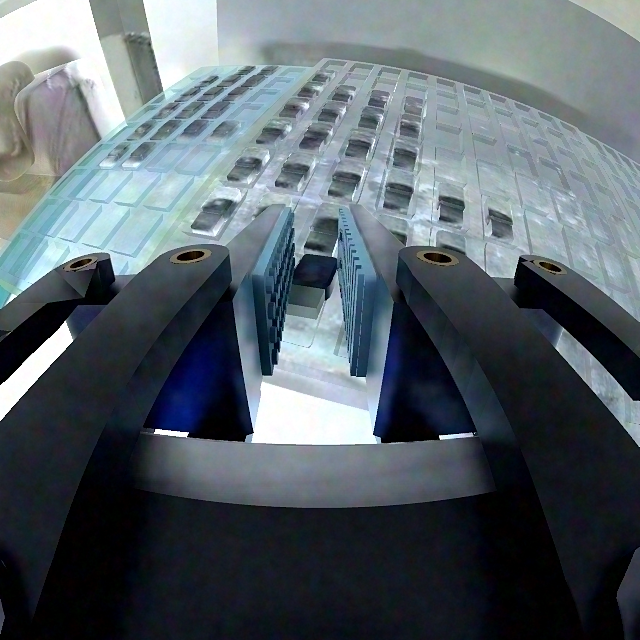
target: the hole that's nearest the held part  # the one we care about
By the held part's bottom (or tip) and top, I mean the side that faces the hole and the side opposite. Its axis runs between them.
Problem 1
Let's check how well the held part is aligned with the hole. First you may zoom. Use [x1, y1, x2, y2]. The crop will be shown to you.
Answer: [200, 190, 410, 400]
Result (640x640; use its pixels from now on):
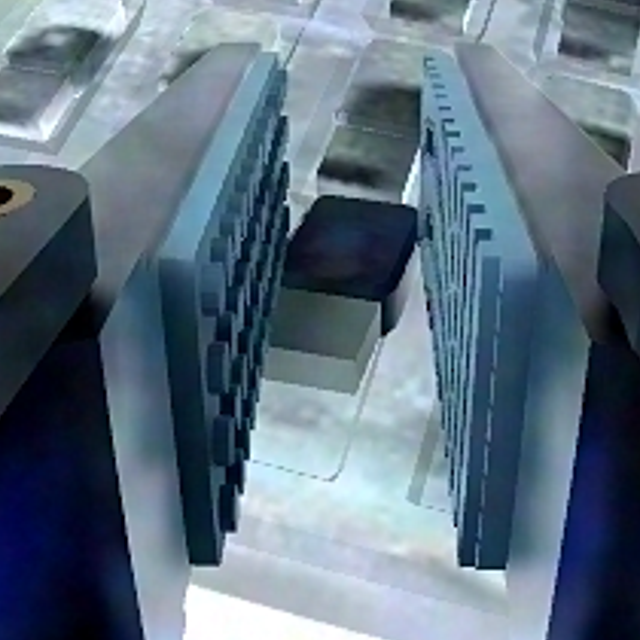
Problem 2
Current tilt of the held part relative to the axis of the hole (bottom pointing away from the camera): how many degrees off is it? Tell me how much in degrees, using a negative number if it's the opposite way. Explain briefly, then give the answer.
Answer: If it were straight, the held part would be seen about 34° from end-on
It's seen about 53° from end-on
Its top leans 53 - 34 = 19° farther from the camera, so its bottom points closer to the camera
So: -19
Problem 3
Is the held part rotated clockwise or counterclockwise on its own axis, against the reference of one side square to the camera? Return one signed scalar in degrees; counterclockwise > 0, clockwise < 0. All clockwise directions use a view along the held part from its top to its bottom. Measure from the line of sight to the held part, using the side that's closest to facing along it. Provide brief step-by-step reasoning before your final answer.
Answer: Across its bottom, its midline runs from (277, 303) to (400, 323)
Square to the camera, that would run from (274, 314) to (402, 312)
So it's rolled about 17° clockwise
So: -17
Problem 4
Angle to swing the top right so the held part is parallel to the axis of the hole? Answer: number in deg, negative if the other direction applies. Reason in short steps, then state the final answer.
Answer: Bottom at (338, 313)
10 mm back along its center line: (337, 238)
If it were straight, that would be at (337, 260)
The difference has a component of 1.5 px right
At about 9.49 px/mm, that's 1.5 / 9.49 = 0.2 mm
Its top leans asin(0.2 / 10) = 1° that way, so its bottom points left
So: -1
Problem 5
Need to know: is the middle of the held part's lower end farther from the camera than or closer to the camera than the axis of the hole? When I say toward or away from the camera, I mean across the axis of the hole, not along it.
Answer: closer
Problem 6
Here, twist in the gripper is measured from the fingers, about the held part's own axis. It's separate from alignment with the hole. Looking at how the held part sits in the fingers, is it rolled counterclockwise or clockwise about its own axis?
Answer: clockwise
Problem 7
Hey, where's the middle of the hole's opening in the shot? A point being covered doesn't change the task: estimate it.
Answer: (301, 335)
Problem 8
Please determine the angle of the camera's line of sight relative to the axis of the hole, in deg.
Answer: 33°
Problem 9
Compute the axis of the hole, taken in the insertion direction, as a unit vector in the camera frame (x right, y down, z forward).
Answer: [-0.01, 0.49, 0.87]
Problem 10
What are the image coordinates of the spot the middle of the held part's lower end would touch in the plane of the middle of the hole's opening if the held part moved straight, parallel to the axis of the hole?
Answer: (339, 349)
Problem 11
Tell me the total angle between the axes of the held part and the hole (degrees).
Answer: 20°
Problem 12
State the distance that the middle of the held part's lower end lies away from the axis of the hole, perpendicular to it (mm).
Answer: 5.0 mm
